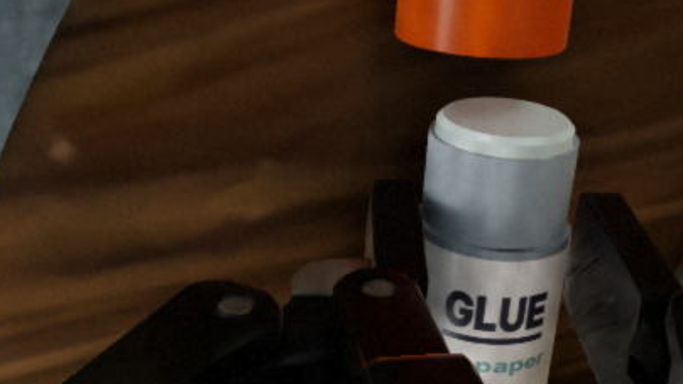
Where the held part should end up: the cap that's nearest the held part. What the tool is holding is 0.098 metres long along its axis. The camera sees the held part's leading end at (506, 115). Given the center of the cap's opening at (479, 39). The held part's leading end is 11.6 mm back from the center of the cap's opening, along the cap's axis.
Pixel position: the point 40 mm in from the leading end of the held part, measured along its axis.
(479, 328)
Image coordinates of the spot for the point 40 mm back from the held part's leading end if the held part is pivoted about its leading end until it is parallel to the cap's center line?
(479, 333)
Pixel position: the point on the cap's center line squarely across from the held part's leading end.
(472, 110)
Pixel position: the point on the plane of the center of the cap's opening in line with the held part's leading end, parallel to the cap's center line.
(514, 43)
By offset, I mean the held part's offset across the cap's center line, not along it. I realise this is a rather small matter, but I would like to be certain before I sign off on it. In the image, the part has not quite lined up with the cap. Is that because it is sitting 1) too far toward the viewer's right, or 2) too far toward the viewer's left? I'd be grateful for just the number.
1
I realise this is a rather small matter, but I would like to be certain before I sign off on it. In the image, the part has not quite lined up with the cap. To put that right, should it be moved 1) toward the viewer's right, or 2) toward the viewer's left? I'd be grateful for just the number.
2
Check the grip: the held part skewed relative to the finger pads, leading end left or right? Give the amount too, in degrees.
Left, 1 deg
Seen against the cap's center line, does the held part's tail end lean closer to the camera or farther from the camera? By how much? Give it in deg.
Farther, 3 deg
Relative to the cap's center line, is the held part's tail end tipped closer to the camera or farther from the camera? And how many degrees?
Farther, 3 deg
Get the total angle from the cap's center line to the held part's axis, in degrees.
3 deg
